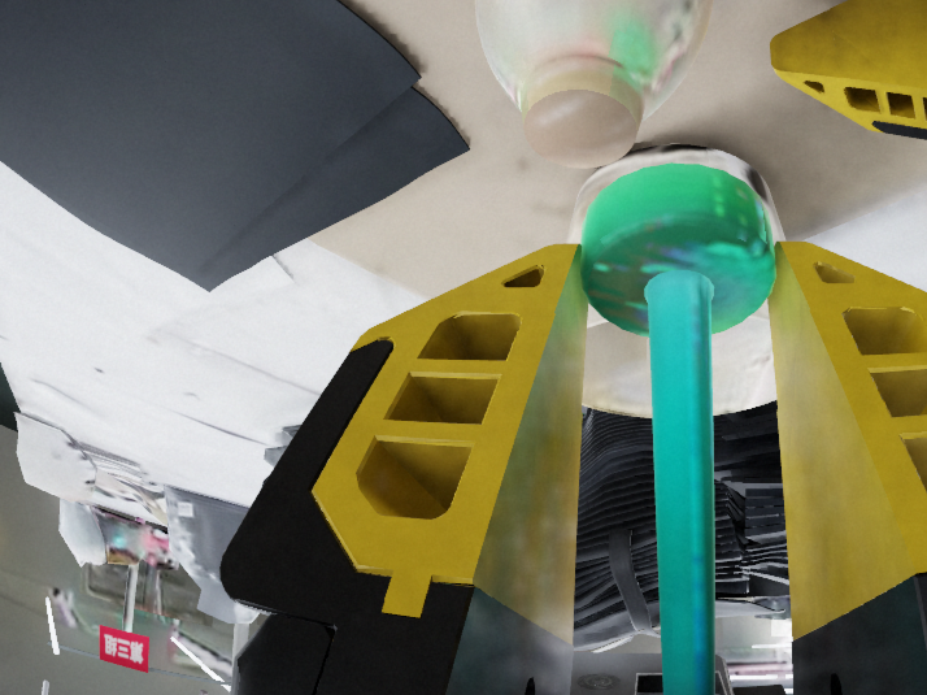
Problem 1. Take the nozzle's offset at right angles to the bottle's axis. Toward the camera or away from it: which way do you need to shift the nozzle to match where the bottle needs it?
Away

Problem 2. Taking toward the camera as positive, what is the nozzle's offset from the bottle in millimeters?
8.7 mm

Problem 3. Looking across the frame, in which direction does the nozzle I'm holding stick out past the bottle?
To the right.

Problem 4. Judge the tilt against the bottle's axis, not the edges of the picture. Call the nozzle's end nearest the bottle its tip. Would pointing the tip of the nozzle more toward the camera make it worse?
No

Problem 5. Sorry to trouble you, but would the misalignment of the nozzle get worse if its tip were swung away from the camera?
Yes
